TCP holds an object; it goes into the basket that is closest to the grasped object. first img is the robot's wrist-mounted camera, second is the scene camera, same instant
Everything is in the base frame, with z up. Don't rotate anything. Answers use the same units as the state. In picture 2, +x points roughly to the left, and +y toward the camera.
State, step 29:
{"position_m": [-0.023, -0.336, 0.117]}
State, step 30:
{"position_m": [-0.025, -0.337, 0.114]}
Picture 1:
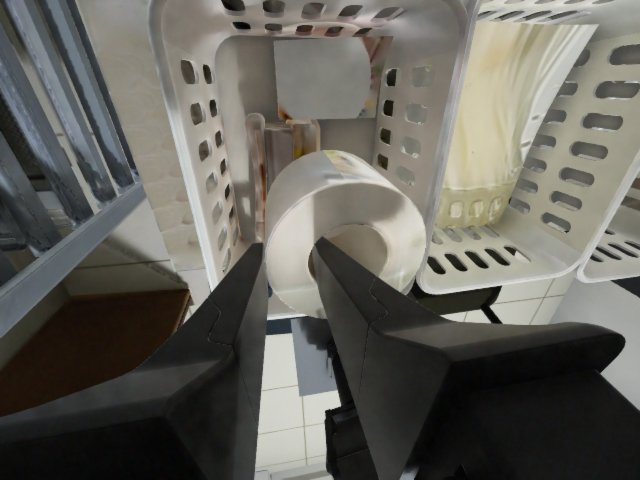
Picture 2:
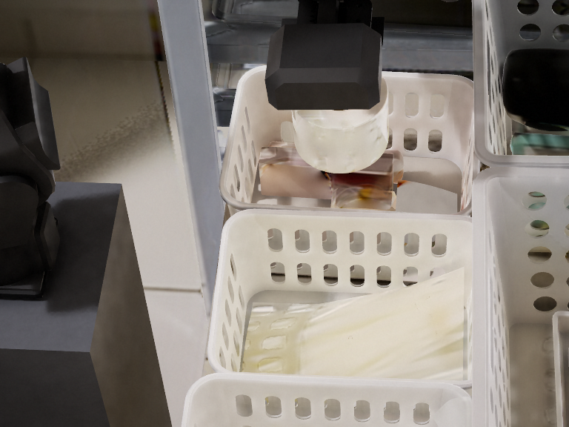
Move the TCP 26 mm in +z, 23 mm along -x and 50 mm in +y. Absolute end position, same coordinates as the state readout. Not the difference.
[-0.048, -0.287, 0.140]
